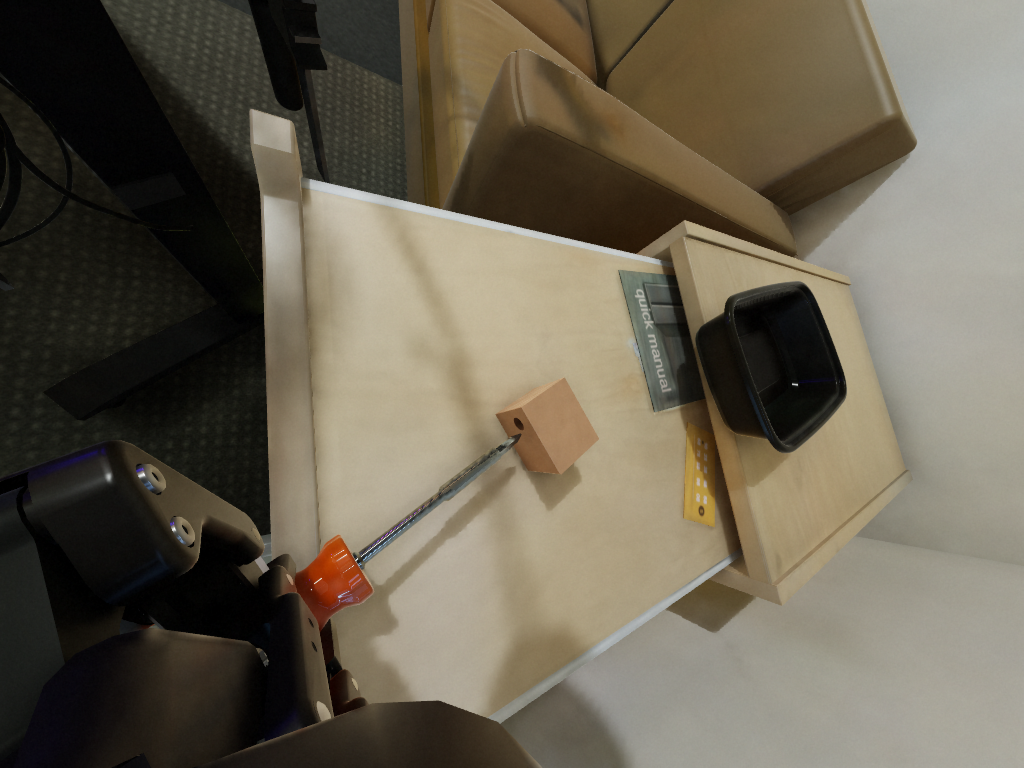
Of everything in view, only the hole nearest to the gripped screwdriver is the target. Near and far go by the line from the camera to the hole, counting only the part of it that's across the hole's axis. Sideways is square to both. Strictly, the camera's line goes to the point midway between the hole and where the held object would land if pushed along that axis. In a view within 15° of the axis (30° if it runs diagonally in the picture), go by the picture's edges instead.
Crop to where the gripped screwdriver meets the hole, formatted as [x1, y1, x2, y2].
[460, 380, 560, 480]
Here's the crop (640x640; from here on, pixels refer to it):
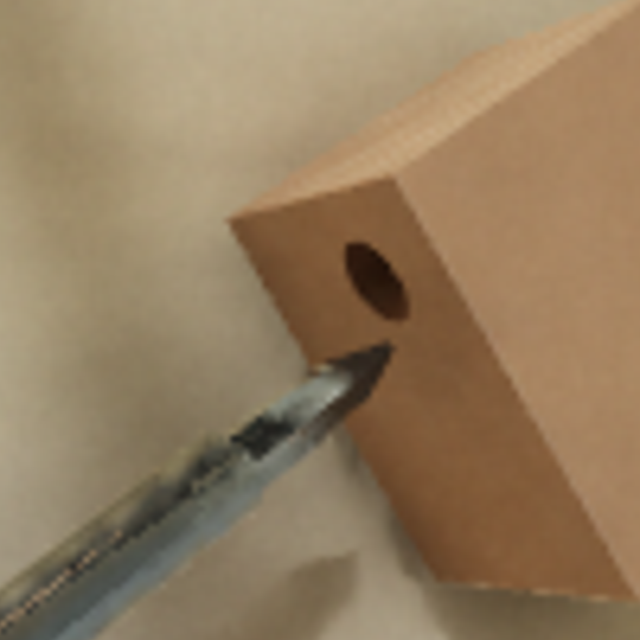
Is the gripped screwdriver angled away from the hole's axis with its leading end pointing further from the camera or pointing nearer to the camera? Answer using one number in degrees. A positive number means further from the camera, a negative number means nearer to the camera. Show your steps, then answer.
If it were straight, the gripped screwdriver would be seen about 65° from end-on
It's seen about 58° from end-on
Its back end leans 65 - 58 = 7° nearer to the camera, so its leading end points further from the camera
Final answer: 7
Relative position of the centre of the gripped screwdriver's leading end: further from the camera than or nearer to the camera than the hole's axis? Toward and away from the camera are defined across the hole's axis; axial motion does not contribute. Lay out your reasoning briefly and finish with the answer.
Leading end at (389, 347), hole at (375, 282)
Gap along the axis ≈ 4.4 mm
Pushed straight in, it lands at (420, 323)
Its miss has a component of 12.0 px nearer to the camera
Scale that way ≈ 4.34 px/mm
Offset = 12.0 / 4.34 = 2.8 mm
Final answer: Nearer
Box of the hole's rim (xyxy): [343, 240, 408, 322]
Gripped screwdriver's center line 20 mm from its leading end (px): (247, 457)
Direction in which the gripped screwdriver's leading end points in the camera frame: [0.69, -0.43, 0.58]
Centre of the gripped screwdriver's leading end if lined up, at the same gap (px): (344, 304)
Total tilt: 6 deg
